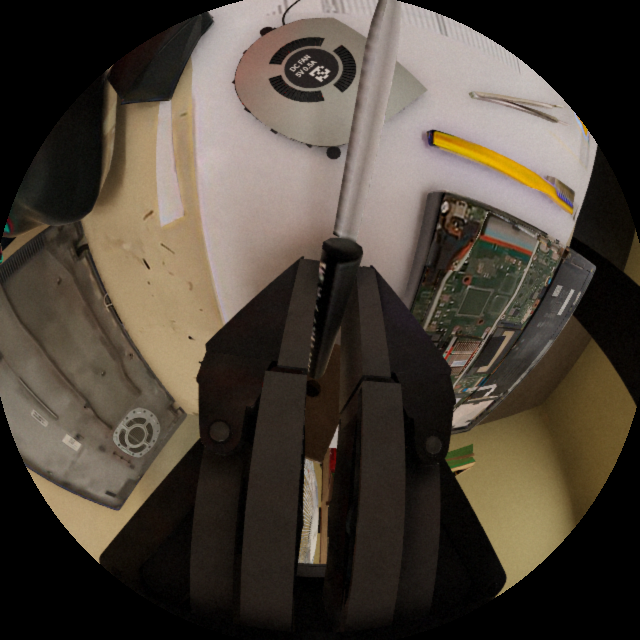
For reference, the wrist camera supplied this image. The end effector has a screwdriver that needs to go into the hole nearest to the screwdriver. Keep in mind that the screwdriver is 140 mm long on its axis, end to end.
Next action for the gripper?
It's lined up and straight, so slide it straight in.
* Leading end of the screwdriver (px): (315, 369)
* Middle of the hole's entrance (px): (312, 388)
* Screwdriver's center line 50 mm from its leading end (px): (330, 299)
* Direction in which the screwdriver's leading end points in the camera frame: [-0.11, 0.62, 0.78]
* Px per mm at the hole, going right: 1.6
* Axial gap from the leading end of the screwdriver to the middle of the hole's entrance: 29 mm
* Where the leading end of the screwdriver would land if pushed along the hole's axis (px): (311, 388)
